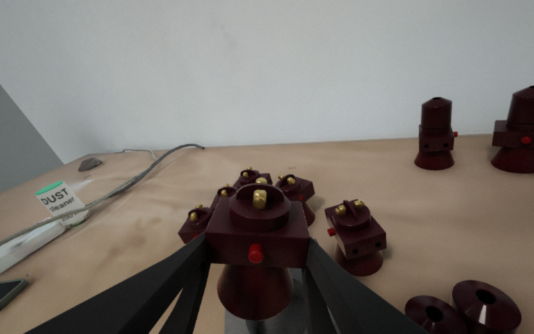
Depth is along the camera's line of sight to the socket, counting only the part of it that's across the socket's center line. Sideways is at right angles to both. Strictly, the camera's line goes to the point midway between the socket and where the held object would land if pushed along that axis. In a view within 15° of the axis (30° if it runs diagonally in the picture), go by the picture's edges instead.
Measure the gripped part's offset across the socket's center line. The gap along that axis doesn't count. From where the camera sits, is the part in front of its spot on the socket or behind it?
in front
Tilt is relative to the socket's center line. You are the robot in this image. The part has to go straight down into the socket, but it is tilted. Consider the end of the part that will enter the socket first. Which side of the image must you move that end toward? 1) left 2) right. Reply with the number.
2
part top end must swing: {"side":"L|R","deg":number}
{"side":"L","deg":20.9}
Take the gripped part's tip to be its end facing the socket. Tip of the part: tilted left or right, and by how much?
Left by 20.9°
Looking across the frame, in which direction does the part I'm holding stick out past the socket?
To the left.
